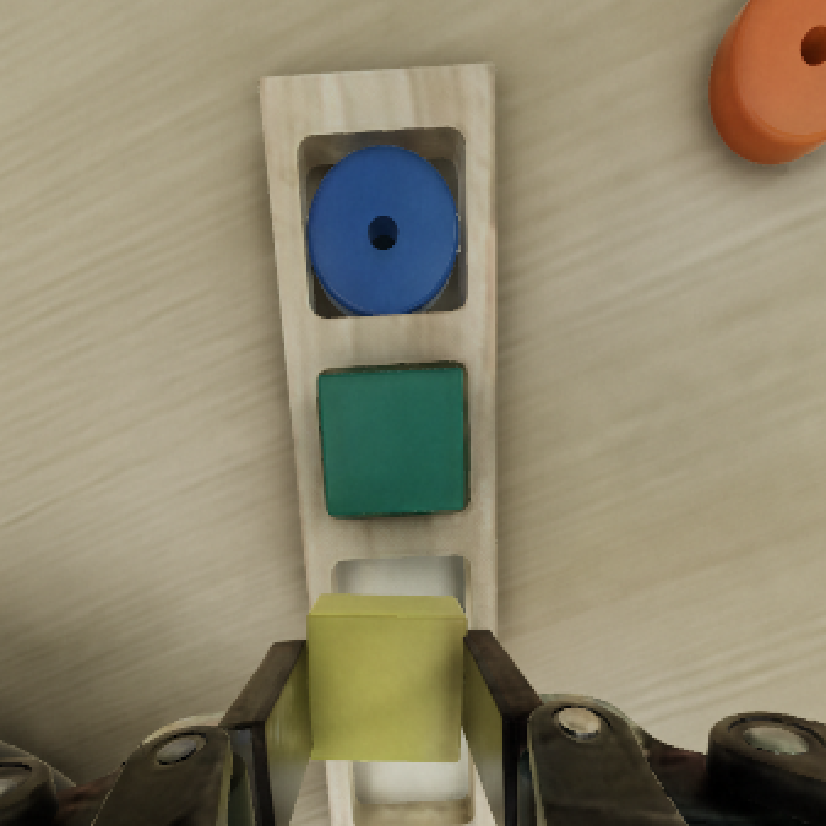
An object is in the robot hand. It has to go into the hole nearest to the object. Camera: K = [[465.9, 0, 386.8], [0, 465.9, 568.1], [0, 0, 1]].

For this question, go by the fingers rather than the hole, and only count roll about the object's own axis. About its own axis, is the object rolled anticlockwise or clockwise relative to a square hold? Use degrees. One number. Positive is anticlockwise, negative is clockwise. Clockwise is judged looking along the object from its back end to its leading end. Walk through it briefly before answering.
Across its leading end, its midline runs from x=318, y=658 to x=453, y=661
Square in the fingers, that would run from x=319, y=663 to x=453, y=655
So it's rolled about 5° clockwise
Final answer: -5
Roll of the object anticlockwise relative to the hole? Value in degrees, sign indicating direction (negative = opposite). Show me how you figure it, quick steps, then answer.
Across its leading end, its midline runs from x=318, y=658 to x=453, y=661
Matched to the hole, that would run from x=319, y=663 to x=453, y=656
So it's rolled about 4° clockwise
Final answer: -4
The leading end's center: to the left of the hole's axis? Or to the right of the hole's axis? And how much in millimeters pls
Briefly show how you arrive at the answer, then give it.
Leading end at x=385, y=659, hole at x=403, y=622
Gap along the axis ≈ 25.9 mm
Pushed straight in, it lands at x=386, y=622
Its miss has a component of 17.2 px to the left
Scale that way ≈ 3.44 px/mm
Offset = 17.2 / 3.44 = 5.0 mm
Final answer: 5.0 mm left
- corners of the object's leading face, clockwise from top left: x=318, y=592, x=456, y=595, x=449, y=723, x=319, y=720
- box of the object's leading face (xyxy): [318, 592, 456, 723]
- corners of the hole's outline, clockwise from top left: x=329, y=560, x=471, y=553, x=473, y=681, x=340, y=687
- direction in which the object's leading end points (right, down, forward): [0.00, -0.19, 0.98]
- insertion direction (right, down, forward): [0.00, -0.23, 0.97]
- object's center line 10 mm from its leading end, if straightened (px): x=385, y=679
